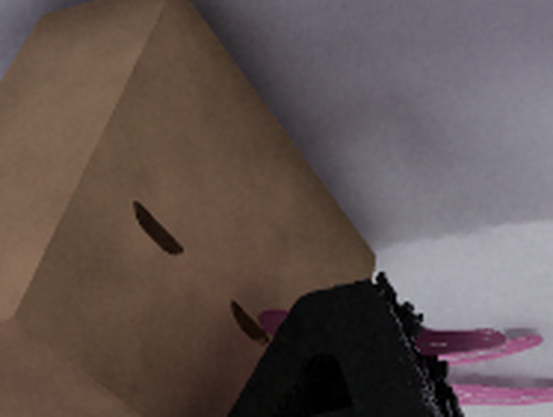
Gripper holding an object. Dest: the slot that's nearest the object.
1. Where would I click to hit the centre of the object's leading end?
x=262, y=327
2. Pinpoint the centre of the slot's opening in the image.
x=249, y=326
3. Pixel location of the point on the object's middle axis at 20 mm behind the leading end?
x=361, y=335
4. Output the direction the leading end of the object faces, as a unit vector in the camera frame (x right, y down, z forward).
[-0.88, 0.08, 0.47]
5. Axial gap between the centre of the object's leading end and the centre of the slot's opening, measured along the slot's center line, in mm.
3.9 mm
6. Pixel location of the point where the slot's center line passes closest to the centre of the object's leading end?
x=268, y=325
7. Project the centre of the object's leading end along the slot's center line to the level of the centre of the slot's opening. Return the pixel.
x=243, y=329
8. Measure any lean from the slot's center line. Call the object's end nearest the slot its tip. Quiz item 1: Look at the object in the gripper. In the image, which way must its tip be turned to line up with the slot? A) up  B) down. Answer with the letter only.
B
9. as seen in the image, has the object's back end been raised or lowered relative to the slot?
it's been lowered.
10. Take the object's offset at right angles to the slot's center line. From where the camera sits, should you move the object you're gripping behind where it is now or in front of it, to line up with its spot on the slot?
Behind
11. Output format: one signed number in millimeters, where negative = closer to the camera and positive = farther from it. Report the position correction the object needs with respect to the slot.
1.9
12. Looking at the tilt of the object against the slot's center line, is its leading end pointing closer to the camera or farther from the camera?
farther
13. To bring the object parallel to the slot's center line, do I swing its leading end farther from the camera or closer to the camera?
closer
